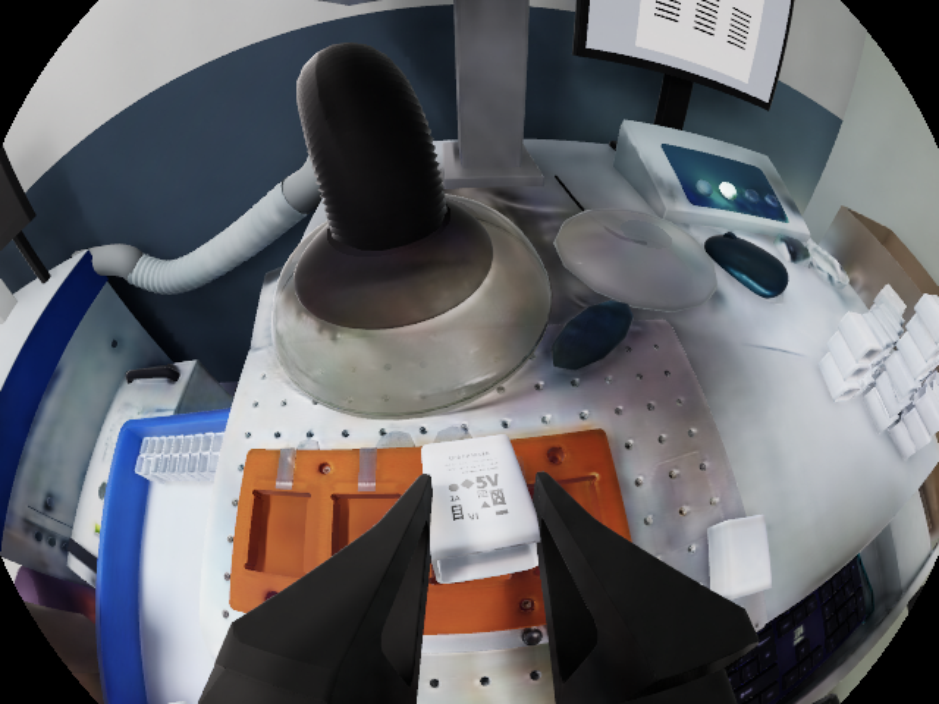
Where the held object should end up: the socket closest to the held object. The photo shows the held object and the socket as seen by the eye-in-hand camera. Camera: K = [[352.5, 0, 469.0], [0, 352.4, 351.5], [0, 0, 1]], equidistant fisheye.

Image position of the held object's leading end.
(476, 521)

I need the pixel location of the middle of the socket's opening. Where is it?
(466, 535)

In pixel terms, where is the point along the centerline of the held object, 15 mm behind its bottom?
(476, 500)

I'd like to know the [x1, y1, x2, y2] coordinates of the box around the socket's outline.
[424, 486, 511, 585]

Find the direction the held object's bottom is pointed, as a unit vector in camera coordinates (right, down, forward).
[0.02, 0.84, 0.55]

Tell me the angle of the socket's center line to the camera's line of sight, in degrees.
8

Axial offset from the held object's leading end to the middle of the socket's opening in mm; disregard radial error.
Unclear from nearly end-on: about 29 to 47 mm. A look from the side would help.

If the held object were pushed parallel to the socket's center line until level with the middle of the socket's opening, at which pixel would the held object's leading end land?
(476, 535)

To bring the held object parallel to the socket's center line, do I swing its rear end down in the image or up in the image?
down

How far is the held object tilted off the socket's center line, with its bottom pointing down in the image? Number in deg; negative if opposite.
19

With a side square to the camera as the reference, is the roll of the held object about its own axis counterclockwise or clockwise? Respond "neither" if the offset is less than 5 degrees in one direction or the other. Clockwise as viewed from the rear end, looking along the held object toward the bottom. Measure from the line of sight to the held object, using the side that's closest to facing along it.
counterclockwise

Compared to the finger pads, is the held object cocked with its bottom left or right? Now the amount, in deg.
0 degrees

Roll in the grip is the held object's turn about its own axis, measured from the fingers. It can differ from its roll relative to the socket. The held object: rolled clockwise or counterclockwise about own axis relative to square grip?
counterclockwise

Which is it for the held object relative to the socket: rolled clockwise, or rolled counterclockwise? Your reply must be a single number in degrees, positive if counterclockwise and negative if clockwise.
6
